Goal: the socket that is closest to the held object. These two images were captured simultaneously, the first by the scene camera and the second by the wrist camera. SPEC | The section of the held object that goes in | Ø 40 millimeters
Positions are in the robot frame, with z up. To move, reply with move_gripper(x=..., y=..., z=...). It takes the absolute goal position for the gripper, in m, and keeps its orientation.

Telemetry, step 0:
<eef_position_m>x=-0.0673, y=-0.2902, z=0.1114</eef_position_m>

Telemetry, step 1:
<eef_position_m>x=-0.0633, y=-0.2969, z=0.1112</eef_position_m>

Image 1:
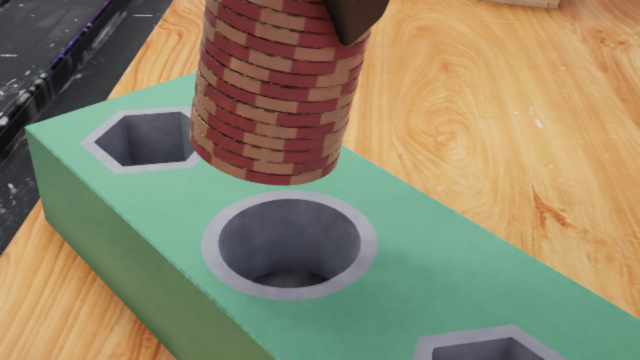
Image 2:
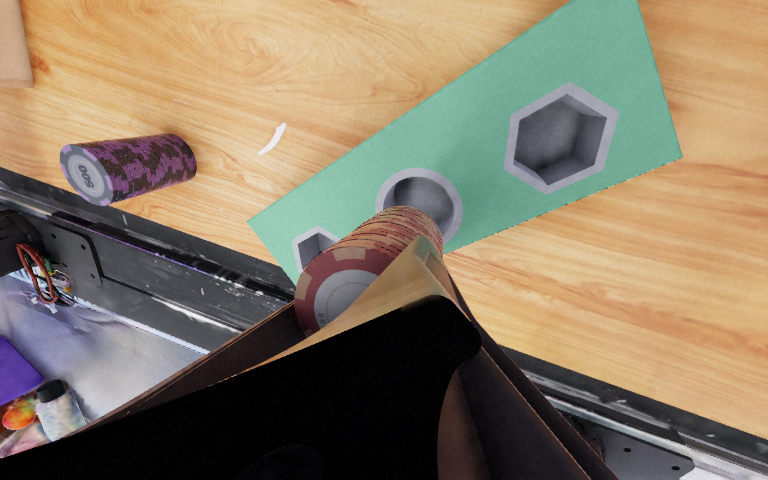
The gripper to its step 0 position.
move_gripper(x=-0.0673, y=-0.2902, z=0.1114)

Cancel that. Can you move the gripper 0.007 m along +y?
move_gripper(x=-0.0633, y=-0.2899, z=0.1112)
